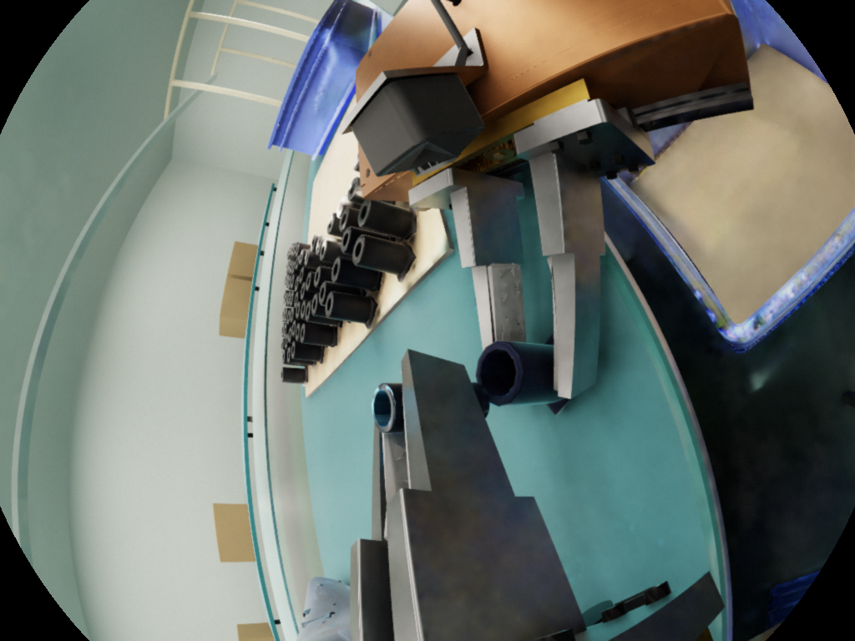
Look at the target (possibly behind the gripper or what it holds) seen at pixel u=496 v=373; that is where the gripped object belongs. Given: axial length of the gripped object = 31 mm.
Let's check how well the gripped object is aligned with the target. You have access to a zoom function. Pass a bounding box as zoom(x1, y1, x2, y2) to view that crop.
zoom(360, 320, 600, 560)
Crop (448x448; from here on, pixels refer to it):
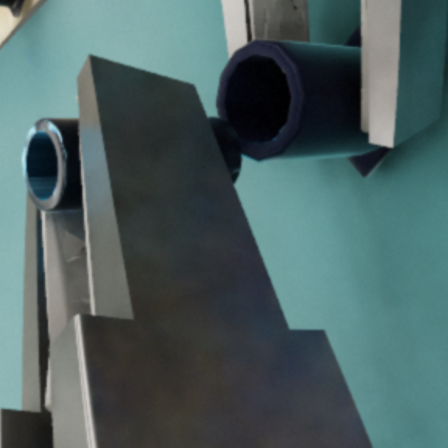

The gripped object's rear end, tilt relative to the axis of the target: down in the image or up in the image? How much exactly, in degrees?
1° down

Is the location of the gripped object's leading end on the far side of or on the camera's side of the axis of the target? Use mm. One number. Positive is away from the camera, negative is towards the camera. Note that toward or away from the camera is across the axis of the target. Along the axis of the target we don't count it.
8

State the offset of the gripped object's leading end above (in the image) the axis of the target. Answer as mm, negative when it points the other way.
-9
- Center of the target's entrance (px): (254, 99)
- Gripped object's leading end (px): (215, 155)
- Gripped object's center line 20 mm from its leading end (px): (111, 162)
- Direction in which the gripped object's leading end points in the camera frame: [0.82, 0.11, 0.56]
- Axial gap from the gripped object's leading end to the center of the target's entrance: 1 mm
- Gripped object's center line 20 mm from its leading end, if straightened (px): (110, 159)
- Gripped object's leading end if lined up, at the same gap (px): (250, 99)
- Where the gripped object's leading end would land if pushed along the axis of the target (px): (220, 155)
